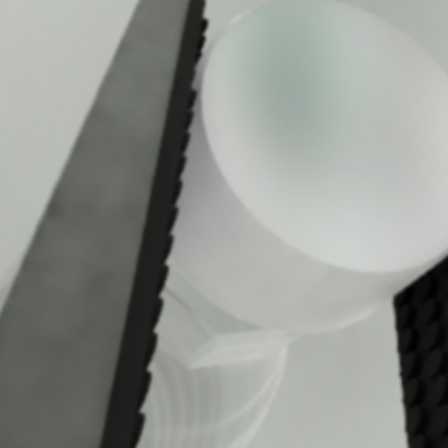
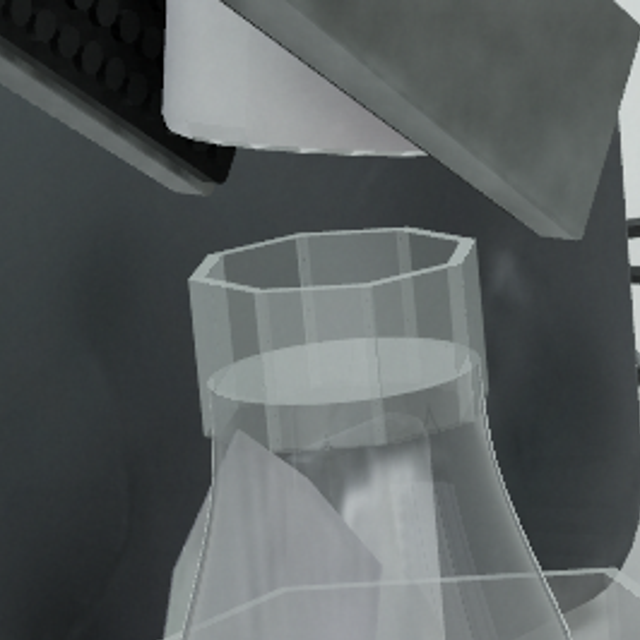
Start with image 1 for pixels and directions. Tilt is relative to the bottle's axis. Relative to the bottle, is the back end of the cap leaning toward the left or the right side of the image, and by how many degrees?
Toward the right side, 5 degrees
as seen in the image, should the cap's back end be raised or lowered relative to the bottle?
it should be lowered.
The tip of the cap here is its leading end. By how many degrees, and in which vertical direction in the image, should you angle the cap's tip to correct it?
8° up
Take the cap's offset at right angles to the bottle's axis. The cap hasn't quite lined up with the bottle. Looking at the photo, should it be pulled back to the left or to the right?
It should be pulled back to the left.
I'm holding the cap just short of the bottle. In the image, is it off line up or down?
up
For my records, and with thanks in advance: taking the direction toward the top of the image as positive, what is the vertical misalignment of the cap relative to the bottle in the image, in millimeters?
+1.3 mm
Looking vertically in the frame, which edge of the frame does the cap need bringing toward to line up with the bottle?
The bottom edge
